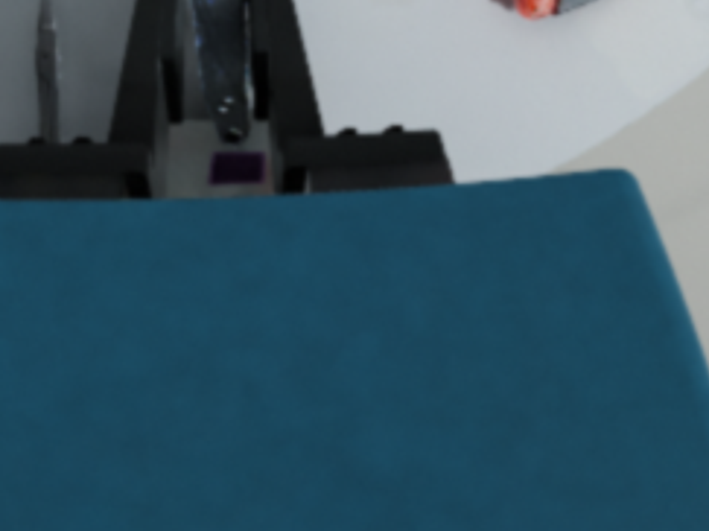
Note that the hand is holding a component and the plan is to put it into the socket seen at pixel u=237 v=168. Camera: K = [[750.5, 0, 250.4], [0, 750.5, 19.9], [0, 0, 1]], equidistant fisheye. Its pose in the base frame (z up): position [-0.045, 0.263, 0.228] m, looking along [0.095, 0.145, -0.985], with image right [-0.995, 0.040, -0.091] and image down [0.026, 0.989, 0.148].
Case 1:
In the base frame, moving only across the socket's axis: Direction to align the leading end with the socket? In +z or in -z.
+z
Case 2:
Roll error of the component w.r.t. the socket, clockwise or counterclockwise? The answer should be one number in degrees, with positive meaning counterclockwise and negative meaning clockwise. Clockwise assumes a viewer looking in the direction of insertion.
+6.3
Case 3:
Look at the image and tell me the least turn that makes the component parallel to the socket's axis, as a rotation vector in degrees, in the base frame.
[-7, 0, 0]
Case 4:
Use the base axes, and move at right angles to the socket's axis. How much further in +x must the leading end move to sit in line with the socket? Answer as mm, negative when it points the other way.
-1.9
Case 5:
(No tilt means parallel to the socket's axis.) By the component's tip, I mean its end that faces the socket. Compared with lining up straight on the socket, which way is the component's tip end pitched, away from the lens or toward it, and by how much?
Toward the lens, 7.3°
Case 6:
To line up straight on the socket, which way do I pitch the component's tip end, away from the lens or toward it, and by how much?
Away from the lens, 7.3°
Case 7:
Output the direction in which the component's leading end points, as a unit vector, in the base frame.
[0.01, 0.93, -0.36]
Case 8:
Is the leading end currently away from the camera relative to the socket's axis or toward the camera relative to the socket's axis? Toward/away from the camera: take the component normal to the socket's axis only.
Away
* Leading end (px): (233, 140)
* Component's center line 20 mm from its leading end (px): (227, 81)
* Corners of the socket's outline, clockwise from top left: (215, 153), (263, 154), (261, 183), (211, 182)
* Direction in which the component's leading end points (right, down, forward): [0.06, 0.87, 0.49]
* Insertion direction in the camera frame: [0.06, 0.80, 0.60]
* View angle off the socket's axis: 41.9°
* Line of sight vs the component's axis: 51.4°
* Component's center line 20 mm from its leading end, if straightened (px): (227, 87)
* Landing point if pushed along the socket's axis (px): (233, 143)
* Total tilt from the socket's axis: 7.4°
